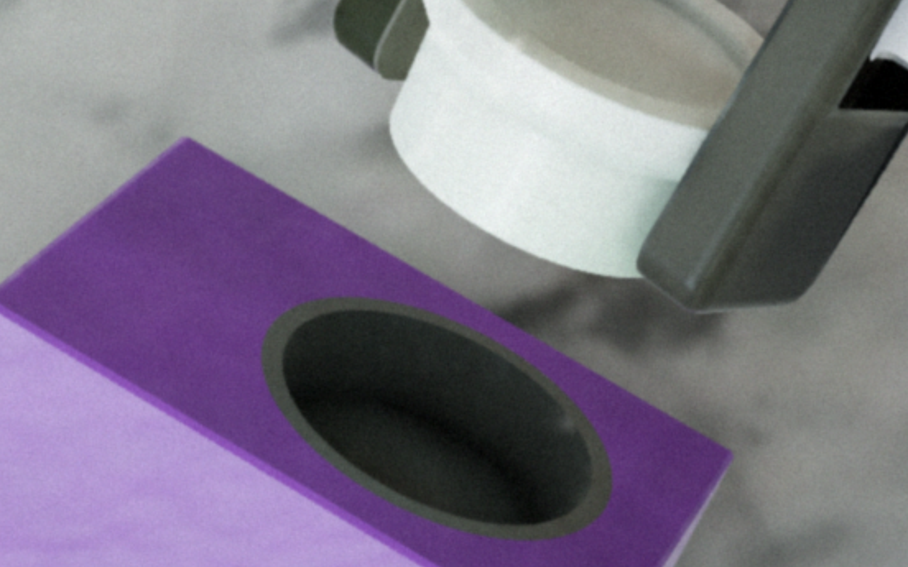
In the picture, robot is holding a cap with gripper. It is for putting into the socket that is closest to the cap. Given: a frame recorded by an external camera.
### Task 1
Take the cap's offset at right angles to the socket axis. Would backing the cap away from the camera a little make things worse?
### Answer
Yes
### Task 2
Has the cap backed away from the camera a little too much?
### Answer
Yes
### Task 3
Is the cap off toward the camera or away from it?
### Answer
away
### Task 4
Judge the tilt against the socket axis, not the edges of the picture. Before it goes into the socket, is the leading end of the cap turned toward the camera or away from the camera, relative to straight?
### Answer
toward
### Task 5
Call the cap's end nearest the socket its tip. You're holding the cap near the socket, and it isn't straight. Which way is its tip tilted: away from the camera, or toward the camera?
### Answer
toward
